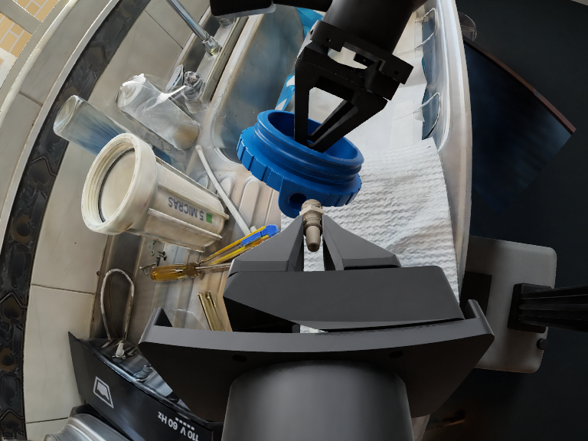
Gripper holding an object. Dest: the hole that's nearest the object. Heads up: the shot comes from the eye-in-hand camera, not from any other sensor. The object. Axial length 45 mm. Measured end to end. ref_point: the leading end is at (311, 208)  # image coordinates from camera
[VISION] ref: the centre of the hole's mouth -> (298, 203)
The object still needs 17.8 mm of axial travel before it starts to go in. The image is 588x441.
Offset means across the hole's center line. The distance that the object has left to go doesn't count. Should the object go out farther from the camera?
Yes
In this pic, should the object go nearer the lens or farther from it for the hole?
Farther
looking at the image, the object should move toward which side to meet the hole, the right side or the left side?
the left side
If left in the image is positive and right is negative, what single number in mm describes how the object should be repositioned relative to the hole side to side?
+8.8 mm
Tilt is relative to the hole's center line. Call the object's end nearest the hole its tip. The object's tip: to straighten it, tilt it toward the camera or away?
Toward, by 7.5°.
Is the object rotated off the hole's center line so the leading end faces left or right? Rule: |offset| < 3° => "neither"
neither
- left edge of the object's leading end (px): (301, 208)
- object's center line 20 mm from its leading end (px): (312, 223)
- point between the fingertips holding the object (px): (312, 224)
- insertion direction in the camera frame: [0.00, -0.58, 0.81]
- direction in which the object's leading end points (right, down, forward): [0.03, -0.47, 0.88]
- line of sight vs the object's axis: 26.0°
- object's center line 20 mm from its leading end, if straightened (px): (313, 227)
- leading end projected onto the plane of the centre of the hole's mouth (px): (310, 194)
